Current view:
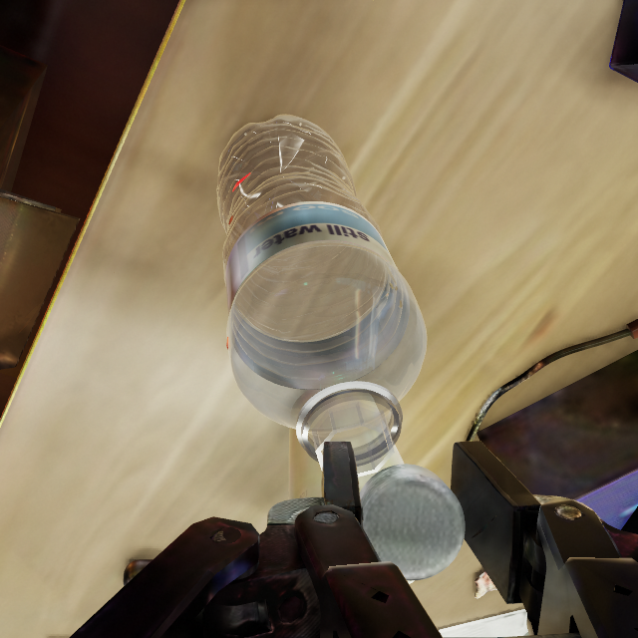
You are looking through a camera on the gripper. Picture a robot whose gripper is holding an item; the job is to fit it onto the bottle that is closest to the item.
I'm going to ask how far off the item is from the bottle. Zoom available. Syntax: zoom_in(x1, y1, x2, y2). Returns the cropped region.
zoom_in(220, 350, 490, 620)
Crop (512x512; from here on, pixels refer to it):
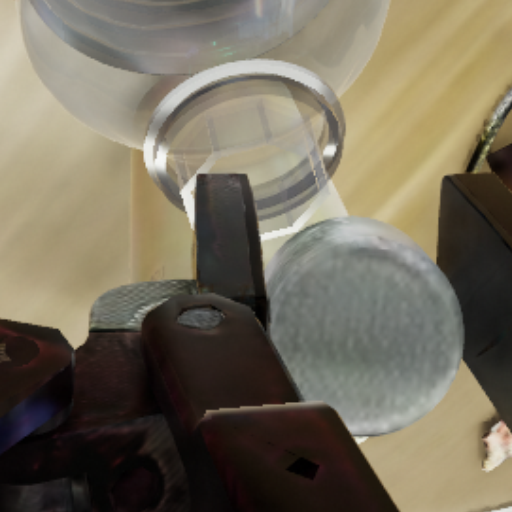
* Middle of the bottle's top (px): [256, 193]
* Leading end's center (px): [349, 311]
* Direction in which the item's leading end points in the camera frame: [-0.08, -0.11, 0.99]
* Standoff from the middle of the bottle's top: 14.8 mm
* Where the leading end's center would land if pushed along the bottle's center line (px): [323, 226]
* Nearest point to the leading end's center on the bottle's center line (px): [278, 278]
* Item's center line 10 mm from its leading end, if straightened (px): [368, 375]

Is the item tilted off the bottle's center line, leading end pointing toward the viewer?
No

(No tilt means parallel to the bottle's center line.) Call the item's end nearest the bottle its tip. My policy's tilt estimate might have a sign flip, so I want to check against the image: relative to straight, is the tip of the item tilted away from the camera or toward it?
The tip is tilted away from the camera.

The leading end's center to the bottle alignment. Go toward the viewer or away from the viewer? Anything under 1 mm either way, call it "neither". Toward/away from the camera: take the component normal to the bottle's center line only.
Toward

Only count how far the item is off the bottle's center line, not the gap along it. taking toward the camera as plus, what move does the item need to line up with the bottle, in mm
+10.5 mm

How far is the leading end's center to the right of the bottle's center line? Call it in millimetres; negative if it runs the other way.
7.8

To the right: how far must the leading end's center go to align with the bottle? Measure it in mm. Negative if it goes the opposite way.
-7.8
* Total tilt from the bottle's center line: 30°
